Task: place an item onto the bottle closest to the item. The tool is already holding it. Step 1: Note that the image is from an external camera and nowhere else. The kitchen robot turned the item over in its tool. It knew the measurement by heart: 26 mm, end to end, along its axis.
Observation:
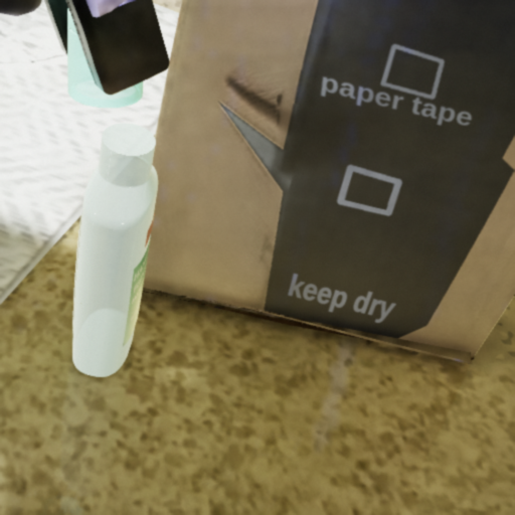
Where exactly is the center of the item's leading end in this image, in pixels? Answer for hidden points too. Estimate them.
(105, 93)
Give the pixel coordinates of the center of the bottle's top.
(128, 139)
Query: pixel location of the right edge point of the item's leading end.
(143, 96)
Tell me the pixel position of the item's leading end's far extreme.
(108, 79)
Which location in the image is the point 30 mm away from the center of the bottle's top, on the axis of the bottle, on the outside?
(138, 59)
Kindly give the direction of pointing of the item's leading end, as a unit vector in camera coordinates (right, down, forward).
[-0.11, 0.84, 0.54]
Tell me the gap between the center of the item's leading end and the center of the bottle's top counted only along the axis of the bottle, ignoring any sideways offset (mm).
20.7
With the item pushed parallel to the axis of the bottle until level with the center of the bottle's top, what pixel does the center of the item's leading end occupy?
(100, 147)
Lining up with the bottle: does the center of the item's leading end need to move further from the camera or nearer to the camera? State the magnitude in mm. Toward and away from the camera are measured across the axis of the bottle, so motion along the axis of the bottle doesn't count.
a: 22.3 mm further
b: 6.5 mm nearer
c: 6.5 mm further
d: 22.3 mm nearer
c
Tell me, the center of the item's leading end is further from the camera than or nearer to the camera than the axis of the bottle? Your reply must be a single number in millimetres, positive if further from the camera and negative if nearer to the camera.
-6.5
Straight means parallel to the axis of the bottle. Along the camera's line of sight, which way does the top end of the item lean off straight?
Away from the camera
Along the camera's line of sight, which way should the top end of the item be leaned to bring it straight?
Toward the camera
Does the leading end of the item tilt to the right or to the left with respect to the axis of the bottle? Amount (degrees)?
4 degrees right
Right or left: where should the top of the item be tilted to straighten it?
right
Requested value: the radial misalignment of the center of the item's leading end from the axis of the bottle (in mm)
10.9
